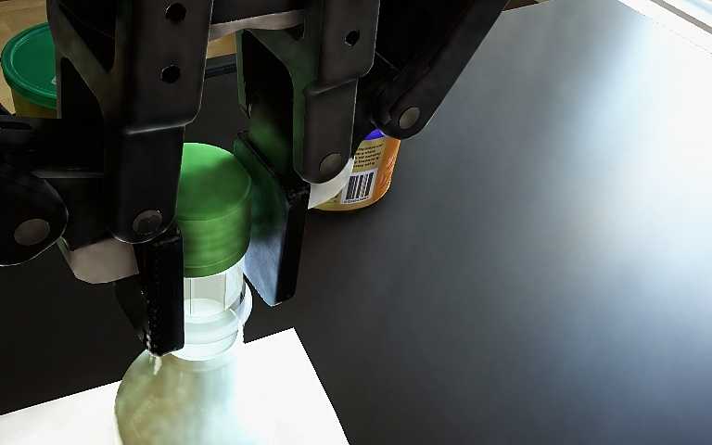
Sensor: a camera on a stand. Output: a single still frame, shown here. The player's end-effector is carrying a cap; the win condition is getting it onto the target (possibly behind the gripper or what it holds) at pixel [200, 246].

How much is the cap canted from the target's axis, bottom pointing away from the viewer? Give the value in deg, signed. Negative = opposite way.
1

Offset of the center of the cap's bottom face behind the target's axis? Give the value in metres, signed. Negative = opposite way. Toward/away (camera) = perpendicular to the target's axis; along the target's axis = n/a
-0.002

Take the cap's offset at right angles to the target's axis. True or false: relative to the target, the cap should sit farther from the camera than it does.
True
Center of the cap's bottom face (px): (192, 235)
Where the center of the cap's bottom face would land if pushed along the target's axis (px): (192, 251)
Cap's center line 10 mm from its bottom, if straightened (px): (192, 202)
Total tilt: 1°
